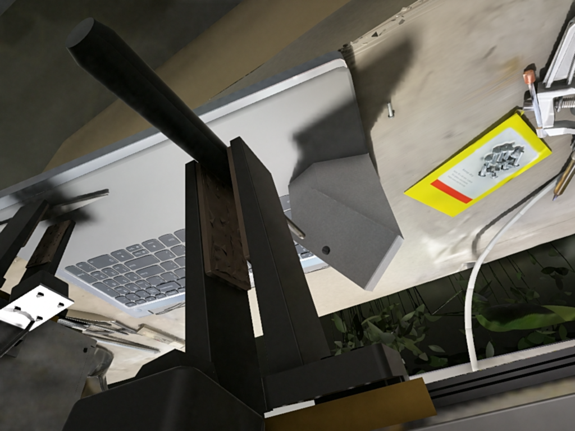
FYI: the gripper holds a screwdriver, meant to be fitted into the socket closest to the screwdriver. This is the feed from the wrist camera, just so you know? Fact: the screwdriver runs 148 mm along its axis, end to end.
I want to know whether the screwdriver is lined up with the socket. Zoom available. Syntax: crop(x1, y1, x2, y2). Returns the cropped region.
crop(260, 190, 360, 290)
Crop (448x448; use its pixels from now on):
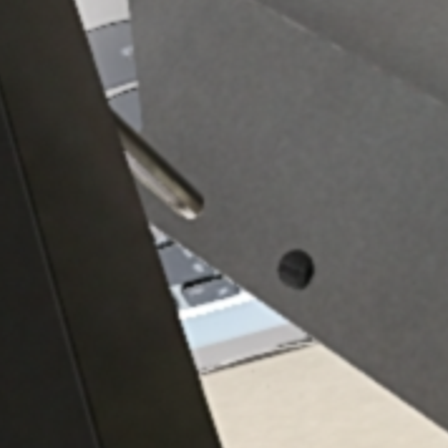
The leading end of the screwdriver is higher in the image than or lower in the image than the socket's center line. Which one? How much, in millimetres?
higher, 2.3 mm
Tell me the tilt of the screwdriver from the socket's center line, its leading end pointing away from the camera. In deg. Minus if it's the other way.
+3
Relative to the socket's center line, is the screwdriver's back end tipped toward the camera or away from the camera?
toward
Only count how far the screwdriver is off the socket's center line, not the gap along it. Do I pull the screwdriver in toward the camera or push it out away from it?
Pull it in toward the camera, 6.5 mm.
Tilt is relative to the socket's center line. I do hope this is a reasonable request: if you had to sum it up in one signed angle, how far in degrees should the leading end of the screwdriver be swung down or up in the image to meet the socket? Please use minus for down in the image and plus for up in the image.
+9°
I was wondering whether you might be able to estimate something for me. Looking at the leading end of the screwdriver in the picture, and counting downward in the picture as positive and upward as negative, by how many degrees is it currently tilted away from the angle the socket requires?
+9°
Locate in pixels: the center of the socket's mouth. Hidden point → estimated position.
[296, 270]
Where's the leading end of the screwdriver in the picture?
[202, 214]
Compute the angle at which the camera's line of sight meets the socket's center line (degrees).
25°
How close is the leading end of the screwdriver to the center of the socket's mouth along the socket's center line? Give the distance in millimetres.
21.1 mm
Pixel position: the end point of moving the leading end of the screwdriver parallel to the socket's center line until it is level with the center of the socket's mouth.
[265, 241]
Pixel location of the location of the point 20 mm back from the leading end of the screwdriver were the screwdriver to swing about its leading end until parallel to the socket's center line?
[131, 184]
